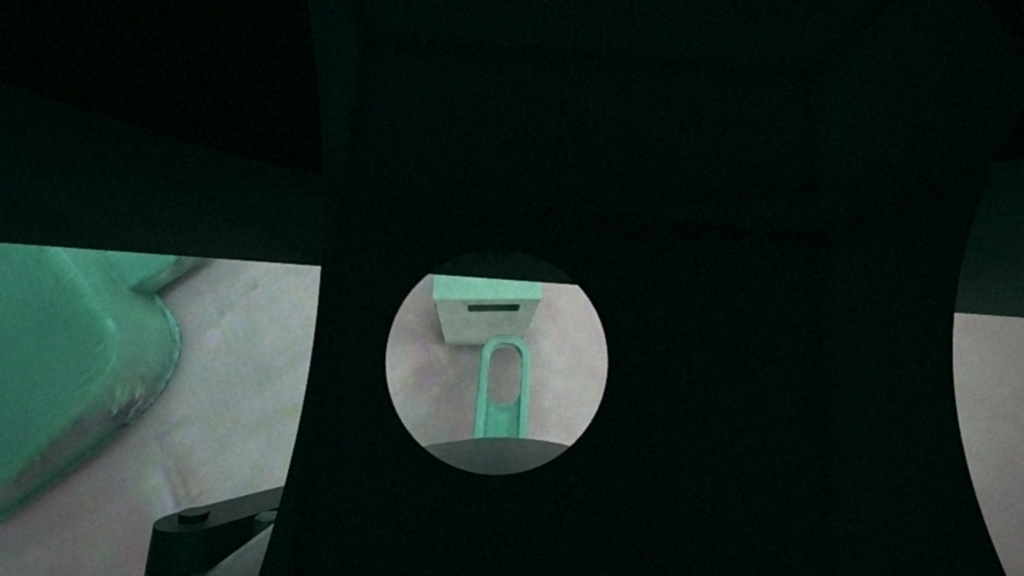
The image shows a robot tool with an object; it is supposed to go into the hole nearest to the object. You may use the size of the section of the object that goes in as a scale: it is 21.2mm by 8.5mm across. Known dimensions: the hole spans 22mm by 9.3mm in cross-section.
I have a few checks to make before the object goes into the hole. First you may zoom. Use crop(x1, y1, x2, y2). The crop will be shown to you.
crop(440, 260, 630, 450)
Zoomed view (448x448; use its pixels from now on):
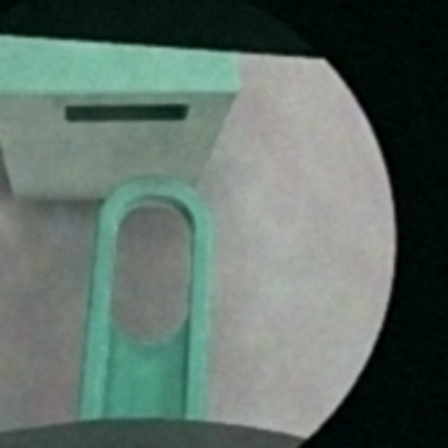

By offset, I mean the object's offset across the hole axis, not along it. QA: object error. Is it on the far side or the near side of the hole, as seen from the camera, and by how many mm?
Far side, 9.0 mm

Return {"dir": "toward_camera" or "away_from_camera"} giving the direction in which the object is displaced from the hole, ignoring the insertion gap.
{"dir": "away_from_camera"}

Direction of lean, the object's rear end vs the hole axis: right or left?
left

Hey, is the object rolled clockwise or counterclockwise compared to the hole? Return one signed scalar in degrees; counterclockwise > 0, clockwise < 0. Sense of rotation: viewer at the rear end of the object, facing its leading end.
2

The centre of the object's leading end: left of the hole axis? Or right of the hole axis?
right

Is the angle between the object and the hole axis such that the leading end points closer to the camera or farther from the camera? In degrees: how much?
0 degrees
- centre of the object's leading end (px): x=157, y=180
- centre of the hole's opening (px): x=126, y=113
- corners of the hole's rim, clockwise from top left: x=64, y=105, x=190, y=104, x=185, y=120, x=65, y=121
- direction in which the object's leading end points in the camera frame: [0.06, -0.93, 0.35]
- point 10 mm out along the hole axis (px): x=127, y=167
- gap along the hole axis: 1.01 cm
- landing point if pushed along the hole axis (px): x=155, y=127
